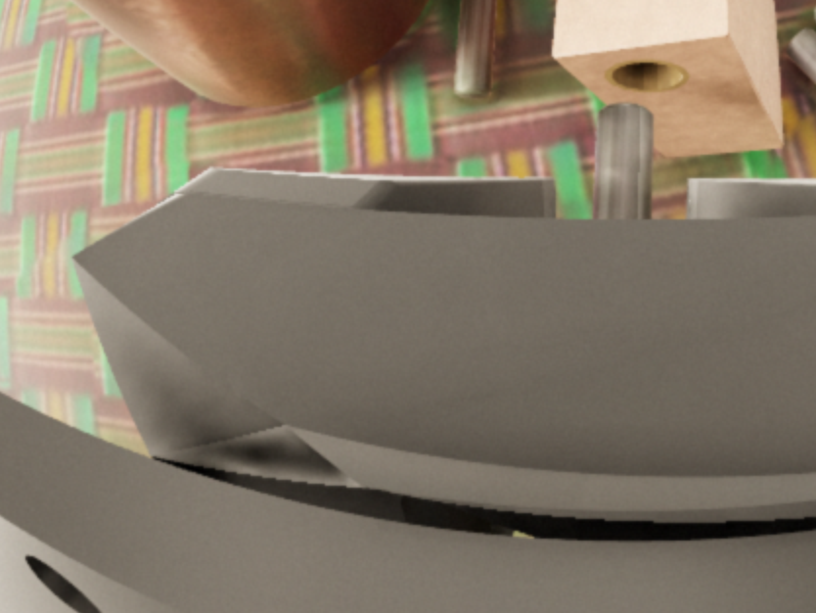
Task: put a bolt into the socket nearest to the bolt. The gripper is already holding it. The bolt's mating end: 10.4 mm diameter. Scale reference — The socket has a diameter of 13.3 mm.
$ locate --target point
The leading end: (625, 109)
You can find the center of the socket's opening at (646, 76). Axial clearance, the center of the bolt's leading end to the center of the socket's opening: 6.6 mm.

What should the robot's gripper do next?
Swing the bolt's rear end 2 degrees to the near side, pivoting on its leading end. Shift the bolt 0.0037 m right. Then guide it straight in.
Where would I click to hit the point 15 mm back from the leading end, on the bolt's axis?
(622, 190)
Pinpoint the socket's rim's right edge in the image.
(682, 78)
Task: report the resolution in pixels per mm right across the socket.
5.4
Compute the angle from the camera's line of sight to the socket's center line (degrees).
67 degrees
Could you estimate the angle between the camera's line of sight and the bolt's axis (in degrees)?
72 degrees
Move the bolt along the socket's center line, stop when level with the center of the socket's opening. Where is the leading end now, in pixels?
(626, 75)
